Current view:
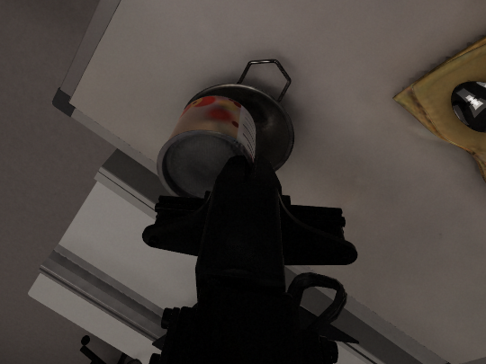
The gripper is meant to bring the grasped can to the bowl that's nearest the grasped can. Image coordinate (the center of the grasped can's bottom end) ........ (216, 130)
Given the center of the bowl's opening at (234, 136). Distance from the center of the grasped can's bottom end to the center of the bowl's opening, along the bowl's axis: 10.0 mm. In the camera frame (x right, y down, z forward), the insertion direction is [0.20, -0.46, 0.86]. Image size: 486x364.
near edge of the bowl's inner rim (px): (249, 91)
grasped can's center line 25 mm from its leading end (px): (212, 147)
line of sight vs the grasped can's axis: 32 degrees
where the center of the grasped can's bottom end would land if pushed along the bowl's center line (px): (219, 124)
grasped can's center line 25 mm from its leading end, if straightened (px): (210, 147)
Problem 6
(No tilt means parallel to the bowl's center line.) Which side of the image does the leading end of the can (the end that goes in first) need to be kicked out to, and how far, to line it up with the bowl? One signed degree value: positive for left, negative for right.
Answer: -3°
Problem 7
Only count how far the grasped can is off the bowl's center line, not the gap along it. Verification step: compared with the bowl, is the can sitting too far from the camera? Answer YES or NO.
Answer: NO
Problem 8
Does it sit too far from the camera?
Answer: No.
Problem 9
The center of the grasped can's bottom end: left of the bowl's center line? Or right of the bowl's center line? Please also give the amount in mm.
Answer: 15.9 mm left
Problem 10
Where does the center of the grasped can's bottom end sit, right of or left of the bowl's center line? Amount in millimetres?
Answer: 15.9 mm left
